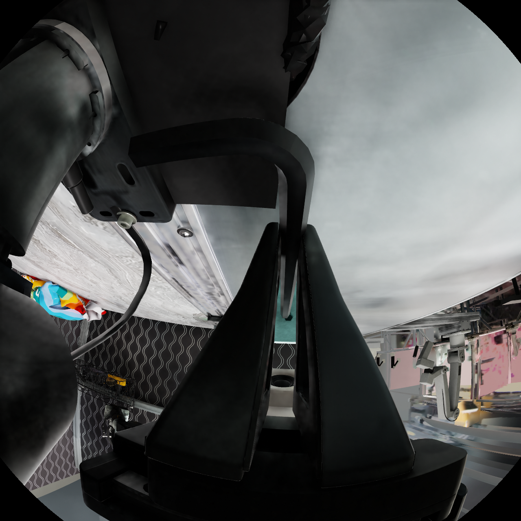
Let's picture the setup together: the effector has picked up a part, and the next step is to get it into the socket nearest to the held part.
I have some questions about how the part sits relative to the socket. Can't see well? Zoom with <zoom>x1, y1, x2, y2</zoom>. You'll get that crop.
<zoom>240, 260, 340, 360</zoom>
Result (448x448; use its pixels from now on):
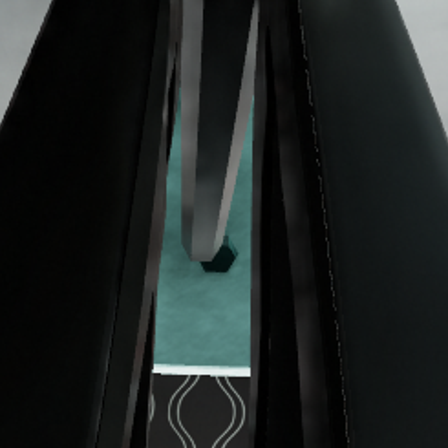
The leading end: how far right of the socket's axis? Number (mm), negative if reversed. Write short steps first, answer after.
Leading end at (201, 244), socket at (216, 253)
Gap along the axis ≈ 1.4 mm
Pushed straight in, it lands at (201, 245)
Its miss has a component of 14.5 px left
Scale that way ≈ 4.45 px/mm
Offset = 14.5 / 4.45 = 3.3 mm
=> -3.3
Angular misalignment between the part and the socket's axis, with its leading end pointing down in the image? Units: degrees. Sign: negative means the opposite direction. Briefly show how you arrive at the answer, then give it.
Leading end at (201, 244)
50 mm back along its center line: (206, 193)
If it were straight, that would be at (190, 190)
The difference has a component of 4.1 px down in the image
At about 5.46 px/mm, that's 4.1 / 5.46 = 0.8 mm
Its rear end leans asin(0.8 / 50) = 1° that way, so its leading end points up in the image
=> -1
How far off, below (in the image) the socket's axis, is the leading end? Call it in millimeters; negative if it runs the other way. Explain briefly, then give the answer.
Leading end at (201, 244), socket at (216, 253)
Gap along the axis ≈ 1.4 mm
Pushed straight in, it lands at (201, 245)
Its miss has a component of 8.8 px up in the image
Scale that way ≈ 4.33 px/mm
Offset = 8.8 / 4.33 = 2.0 mm
=> -2.0
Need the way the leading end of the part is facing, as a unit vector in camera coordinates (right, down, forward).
[0.09, 0.41, 0.91]
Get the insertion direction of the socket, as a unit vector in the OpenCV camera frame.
[0.14, 0.42, 0.90]
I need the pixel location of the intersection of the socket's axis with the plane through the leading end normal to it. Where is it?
(216, 252)
